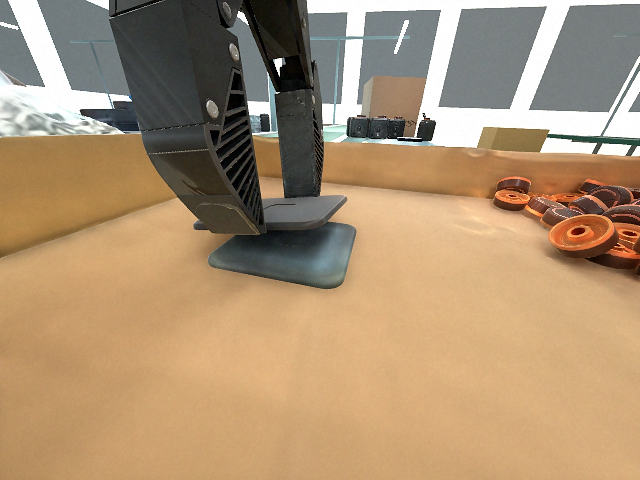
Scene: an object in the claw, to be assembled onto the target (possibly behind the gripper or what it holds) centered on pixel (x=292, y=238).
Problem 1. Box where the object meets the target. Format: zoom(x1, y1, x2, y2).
zoom(110, 90, 370, 350)
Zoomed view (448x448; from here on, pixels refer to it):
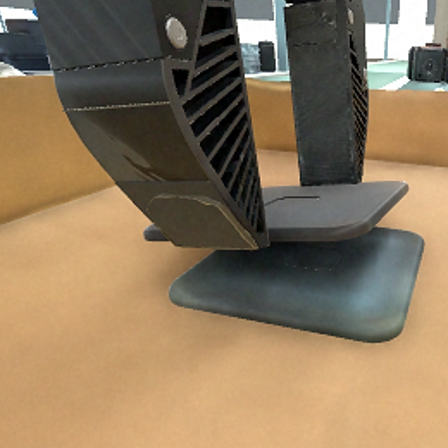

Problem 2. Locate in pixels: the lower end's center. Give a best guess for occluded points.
[292, 210]

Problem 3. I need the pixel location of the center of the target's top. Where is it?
[313, 256]

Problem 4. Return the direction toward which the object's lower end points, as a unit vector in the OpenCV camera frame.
[0.10, 0.94, 0.33]

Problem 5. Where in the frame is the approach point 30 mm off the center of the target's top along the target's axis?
[312, 174]

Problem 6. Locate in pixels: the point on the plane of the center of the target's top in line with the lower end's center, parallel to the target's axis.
[294, 245]

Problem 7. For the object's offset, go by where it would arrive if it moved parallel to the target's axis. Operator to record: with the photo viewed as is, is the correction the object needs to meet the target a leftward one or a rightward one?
Rightward

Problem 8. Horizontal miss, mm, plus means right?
-7 mm

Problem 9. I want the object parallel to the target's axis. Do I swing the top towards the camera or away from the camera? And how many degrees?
9° towards

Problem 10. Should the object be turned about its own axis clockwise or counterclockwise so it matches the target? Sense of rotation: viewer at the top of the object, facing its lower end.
counterclockwise

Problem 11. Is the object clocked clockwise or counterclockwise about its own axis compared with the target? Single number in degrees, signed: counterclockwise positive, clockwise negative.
-3

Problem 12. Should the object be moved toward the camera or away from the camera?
toward the camera

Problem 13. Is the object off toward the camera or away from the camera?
away from the camera

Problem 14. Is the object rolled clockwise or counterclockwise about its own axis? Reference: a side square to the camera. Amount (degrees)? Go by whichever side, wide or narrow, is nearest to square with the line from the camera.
28° clockwise

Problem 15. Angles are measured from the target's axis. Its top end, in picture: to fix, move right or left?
right
